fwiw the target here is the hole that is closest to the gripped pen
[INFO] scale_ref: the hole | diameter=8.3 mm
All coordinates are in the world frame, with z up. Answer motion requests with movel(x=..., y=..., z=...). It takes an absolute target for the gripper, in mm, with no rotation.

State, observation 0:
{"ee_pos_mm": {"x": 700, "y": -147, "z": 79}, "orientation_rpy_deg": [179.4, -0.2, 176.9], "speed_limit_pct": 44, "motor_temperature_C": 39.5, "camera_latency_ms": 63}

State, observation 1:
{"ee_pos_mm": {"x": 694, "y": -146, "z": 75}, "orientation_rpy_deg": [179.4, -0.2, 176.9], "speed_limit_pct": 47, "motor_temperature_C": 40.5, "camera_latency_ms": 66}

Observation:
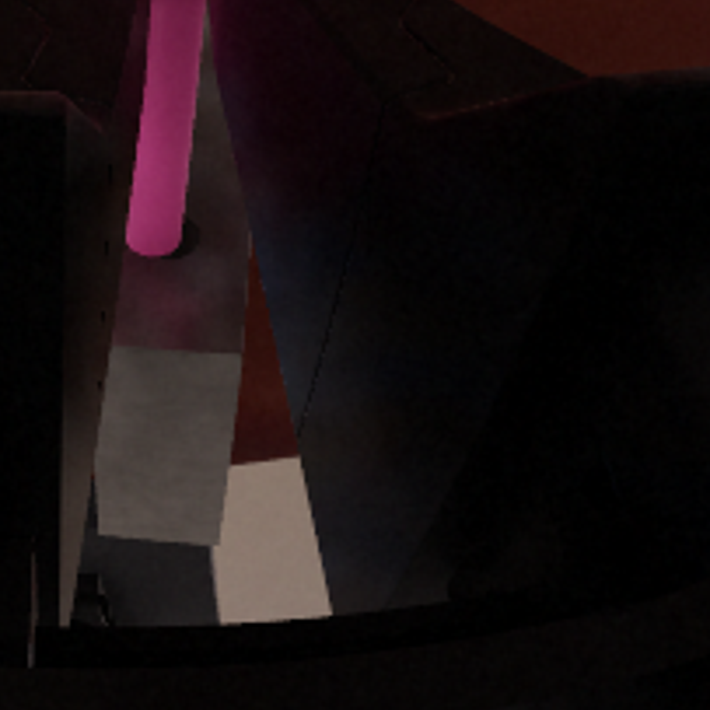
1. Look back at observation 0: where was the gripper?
{"x": 700, "y": -147, "z": 79}

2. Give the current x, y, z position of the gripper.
{"x": 694, "y": -146, "z": 75}
